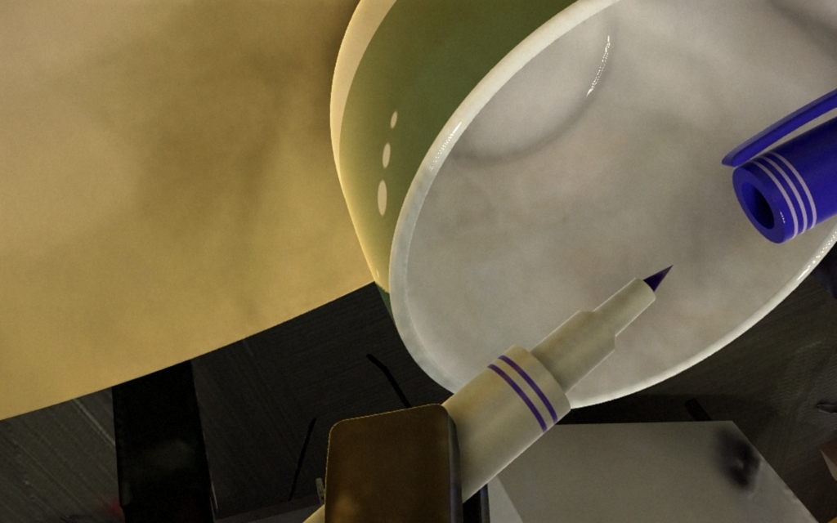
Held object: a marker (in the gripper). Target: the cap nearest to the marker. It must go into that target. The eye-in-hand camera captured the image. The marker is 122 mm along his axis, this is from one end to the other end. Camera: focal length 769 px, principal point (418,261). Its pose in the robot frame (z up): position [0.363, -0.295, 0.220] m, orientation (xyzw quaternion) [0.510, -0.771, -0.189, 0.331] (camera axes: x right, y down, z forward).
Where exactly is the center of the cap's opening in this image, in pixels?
(757,205)

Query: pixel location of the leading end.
(673,264)

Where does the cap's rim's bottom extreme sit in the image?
(771,229)

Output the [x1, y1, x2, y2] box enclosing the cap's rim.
[741, 182, 774, 229]

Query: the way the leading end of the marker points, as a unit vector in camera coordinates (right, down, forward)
[0.77, -0.60, 0.19]

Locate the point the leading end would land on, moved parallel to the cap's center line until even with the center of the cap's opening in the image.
(779,209)

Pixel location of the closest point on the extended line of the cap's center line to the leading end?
(658,257)

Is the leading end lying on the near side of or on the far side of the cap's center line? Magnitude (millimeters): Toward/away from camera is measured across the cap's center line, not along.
near side, 9 mm

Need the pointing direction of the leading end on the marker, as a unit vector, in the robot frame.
[0.06, -0.96, -0.27]

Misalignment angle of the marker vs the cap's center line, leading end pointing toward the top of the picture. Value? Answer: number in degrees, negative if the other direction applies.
+12

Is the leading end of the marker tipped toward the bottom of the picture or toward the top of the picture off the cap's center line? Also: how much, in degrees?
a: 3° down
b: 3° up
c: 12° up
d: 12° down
c

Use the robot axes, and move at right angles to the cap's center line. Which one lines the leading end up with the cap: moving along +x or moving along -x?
-x

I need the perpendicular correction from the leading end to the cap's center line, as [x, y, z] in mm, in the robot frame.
[-5.3, -0.8, -7.3]

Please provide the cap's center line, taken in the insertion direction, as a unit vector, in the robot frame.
[0.12, -0.99, 0.02]

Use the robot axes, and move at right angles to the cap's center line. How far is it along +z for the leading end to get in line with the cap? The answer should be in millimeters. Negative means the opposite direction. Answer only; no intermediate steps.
-7

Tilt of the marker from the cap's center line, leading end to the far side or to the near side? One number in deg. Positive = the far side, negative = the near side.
+13

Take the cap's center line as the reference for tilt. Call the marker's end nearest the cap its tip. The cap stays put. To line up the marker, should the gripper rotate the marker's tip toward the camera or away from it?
Rotate the tip 13° toward the camera.

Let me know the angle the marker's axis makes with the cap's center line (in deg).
17°
